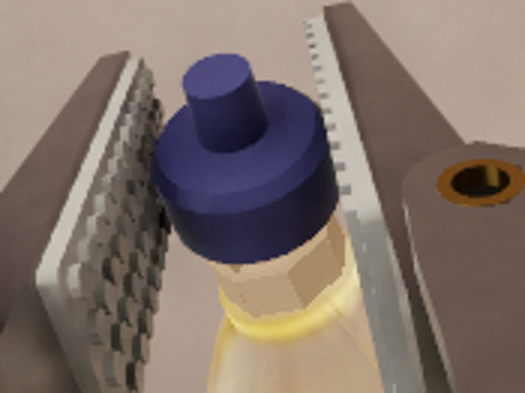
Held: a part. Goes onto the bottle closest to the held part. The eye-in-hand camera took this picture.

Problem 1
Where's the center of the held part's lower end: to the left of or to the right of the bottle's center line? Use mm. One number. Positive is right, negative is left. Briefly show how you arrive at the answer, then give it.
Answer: Bottom at (254, 193), bottle at (269, 232)
Gap along the axis ≈ 6.8 mm
Pushed straight on, it lands at (272, 229)
Its miss has a component of 4.1 px right
Scale that way ≈ 6.83 px/mm
Offset = 4.1 / 6.83 = 0.6 mm
Answer: 0.6
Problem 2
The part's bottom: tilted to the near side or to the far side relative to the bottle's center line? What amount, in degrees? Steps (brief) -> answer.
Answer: If it were straight, the part would be seen about 59° from end-on
It's seen about 45° from end-on
Its top leans 59 - 45 = 14° to the near side, so its bottom points to the far side
Answer: 14° to the far side
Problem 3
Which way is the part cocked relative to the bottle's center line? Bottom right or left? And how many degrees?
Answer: 6° left
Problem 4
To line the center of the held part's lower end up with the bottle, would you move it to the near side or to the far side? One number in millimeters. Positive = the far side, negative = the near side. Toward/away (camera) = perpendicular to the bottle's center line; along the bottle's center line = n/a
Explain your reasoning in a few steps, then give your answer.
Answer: Bottom at (254, 193), bottle at (269, 232)
Gap along the axis ≈ 6.8 mm
Pushed straight on, it lands at (272, 229)
Its miss has a component of 1.3 px to the far side
Scale that way ≈ 3.9 px/mm
Offset = 1.3 / 3.9 = 0.3 mm
Answer: -0.3
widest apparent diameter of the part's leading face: 175 px
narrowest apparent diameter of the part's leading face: 125 px
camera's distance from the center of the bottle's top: 11.1 cm
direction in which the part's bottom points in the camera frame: [0.22, 0.78, 0.59]
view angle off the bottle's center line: 56°
